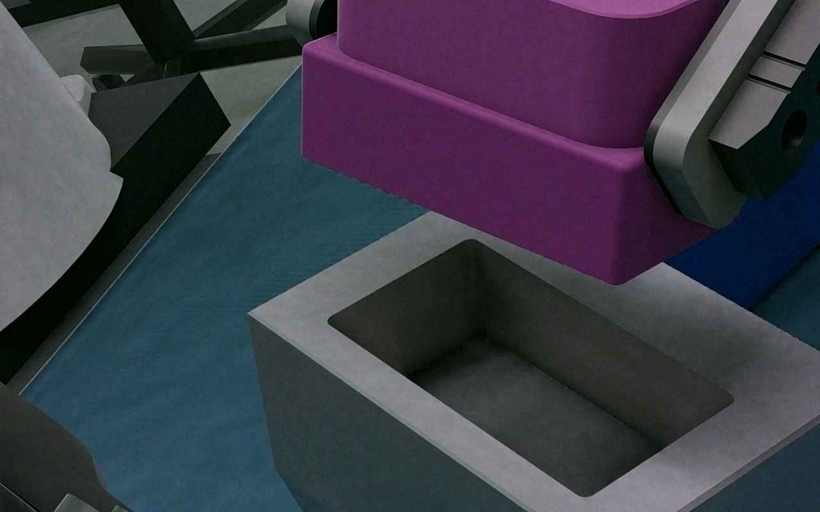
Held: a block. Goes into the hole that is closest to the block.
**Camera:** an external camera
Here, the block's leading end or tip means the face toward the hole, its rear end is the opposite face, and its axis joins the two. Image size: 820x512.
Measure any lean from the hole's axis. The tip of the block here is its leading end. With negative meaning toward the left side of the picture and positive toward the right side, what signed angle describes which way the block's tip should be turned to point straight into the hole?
+8°
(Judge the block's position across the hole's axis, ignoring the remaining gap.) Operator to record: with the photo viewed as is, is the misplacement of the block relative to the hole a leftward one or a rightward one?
Rightward
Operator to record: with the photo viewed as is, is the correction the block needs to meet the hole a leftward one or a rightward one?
Leftward
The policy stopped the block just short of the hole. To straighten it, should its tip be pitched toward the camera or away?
Its tip should be pitched away from the camera.
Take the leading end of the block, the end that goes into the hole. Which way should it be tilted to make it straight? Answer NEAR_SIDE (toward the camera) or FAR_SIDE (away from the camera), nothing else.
FAR_SIDE
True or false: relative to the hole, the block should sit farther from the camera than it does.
False
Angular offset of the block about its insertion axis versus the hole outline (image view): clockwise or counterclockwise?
counterclockwise
